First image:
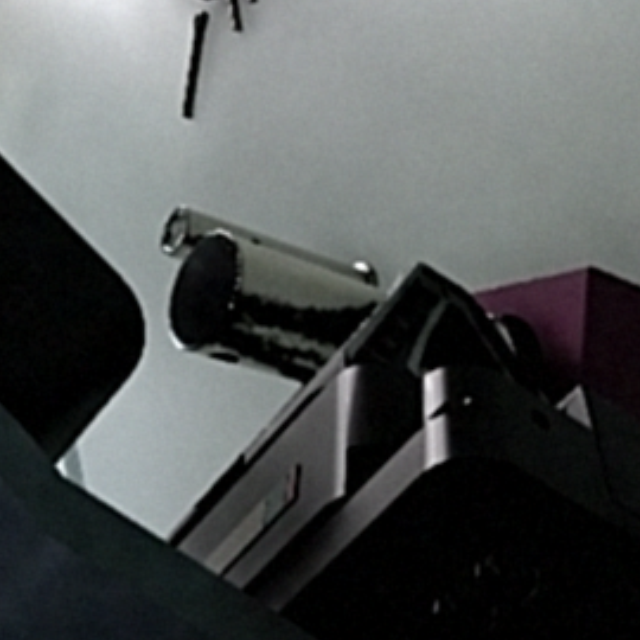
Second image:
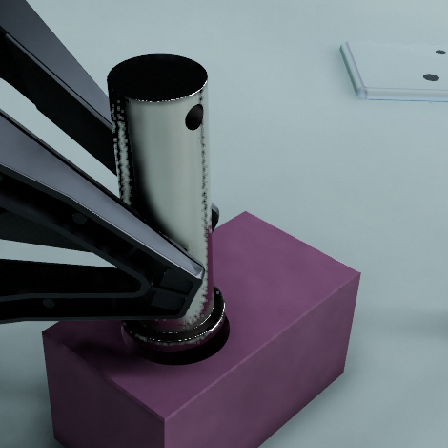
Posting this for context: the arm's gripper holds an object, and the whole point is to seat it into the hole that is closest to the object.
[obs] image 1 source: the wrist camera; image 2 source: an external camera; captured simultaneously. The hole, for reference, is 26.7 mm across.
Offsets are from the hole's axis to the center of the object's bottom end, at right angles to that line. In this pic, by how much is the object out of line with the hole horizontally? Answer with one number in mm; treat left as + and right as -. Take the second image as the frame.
+0.6 mm
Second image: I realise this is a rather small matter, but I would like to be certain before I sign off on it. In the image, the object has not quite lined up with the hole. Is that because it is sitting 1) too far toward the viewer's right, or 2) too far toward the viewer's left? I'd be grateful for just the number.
2
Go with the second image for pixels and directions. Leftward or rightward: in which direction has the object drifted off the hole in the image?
Leftward
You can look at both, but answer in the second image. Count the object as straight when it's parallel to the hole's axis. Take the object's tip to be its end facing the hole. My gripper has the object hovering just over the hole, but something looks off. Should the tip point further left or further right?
Further left.
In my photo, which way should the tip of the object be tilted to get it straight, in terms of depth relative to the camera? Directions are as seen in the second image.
Toward the camera
